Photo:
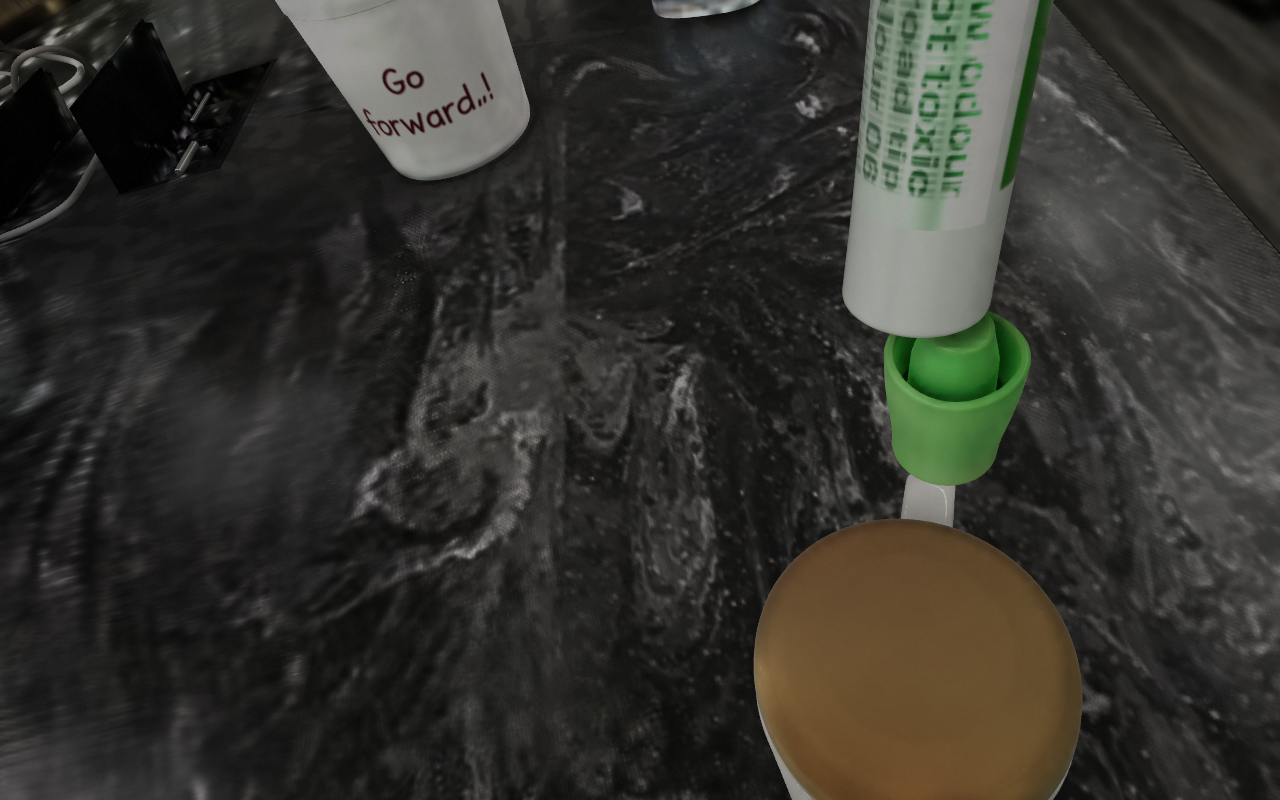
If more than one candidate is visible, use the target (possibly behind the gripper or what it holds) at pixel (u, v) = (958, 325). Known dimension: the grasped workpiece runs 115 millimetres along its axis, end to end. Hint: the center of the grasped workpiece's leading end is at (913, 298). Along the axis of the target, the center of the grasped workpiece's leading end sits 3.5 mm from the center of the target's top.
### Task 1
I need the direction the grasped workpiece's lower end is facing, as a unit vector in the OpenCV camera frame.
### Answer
[0.12, 0.74, 0.66]
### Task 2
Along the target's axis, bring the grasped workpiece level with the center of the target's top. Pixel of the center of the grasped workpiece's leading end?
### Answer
(912, 316)
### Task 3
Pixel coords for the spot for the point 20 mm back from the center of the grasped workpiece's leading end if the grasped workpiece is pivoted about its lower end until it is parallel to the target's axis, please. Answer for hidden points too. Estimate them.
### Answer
(920, 171)
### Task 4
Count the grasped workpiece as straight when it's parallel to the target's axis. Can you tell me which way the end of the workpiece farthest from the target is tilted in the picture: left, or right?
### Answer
Right
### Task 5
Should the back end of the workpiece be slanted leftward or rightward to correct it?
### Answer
It should be slanted leftward.
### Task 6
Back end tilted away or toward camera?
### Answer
away
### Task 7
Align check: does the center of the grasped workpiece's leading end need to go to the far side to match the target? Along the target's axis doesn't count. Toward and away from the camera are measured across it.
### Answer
no
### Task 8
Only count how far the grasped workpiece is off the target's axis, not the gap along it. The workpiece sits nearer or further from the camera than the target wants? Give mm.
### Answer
Further, 1 mm.
